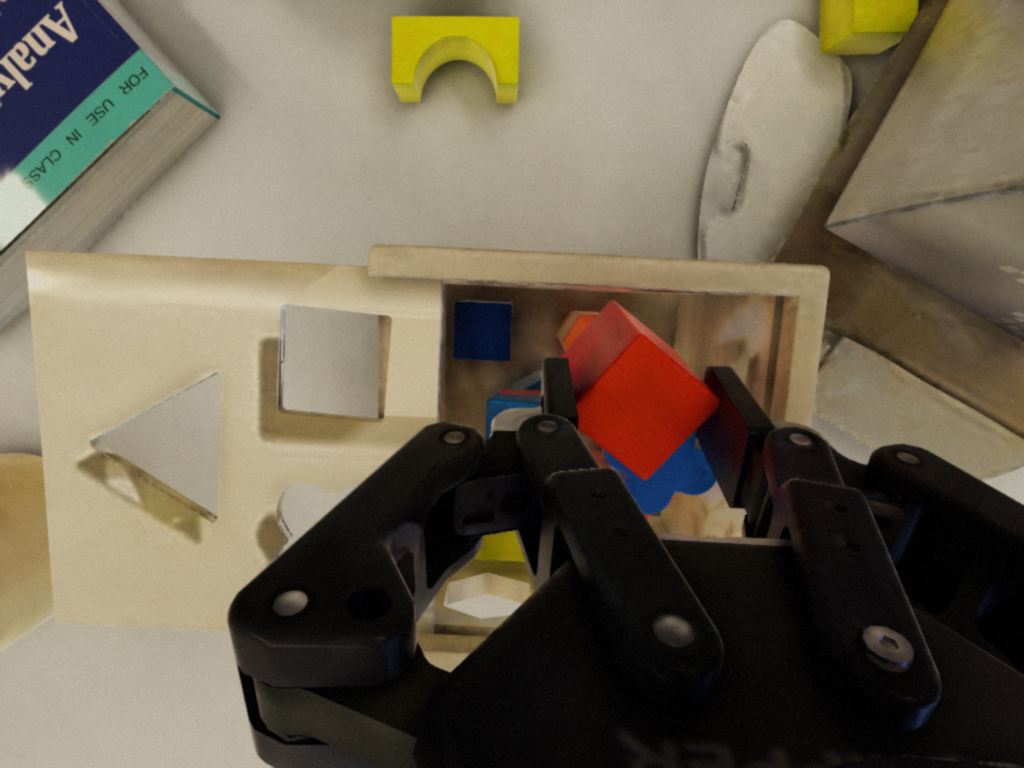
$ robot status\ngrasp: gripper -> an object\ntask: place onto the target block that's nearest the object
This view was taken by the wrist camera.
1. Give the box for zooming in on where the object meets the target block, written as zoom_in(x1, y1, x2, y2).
zoom_in(560, 290, 720, 450)
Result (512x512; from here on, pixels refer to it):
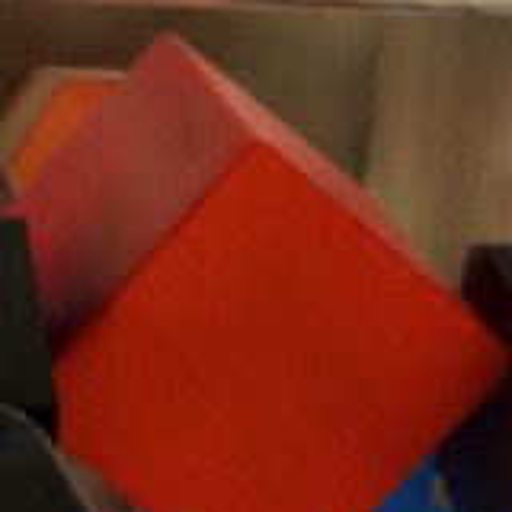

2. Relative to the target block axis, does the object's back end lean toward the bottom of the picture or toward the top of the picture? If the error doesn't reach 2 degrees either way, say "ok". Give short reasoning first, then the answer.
Leading end at (175,211)
50 mm back along its center line: (257,351)
If it were straight, that would be at (270,274)
The difference has a component of 77.0 px toward the bottom of the picture
At about 11.85 px/mm, that's 77.0 / 11.85 = 6.5 mm
Its back end leans asin(6.5 / 50) = 7° that way, so its leading end points toward the top of the picture
=> down

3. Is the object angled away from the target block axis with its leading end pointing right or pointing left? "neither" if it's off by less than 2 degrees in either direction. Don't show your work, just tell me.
neither

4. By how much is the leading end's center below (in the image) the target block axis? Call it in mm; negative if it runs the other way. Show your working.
Leading end at (175,211), target block at (113,170)
Gap along the axis ≈ 54.3 mm
Pushed straight on, it lands at (112,169)
Its miss has a component of 0.8 px toward the top of the picture
Scale that way ≈ 7.35 px/mm
Offset = 0.8 / 7.35 = 0.1 mm
=> -0.1

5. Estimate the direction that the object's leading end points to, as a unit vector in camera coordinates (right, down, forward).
[0.02, -0.28, 0.96]

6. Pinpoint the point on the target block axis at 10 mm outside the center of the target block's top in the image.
(123,176)
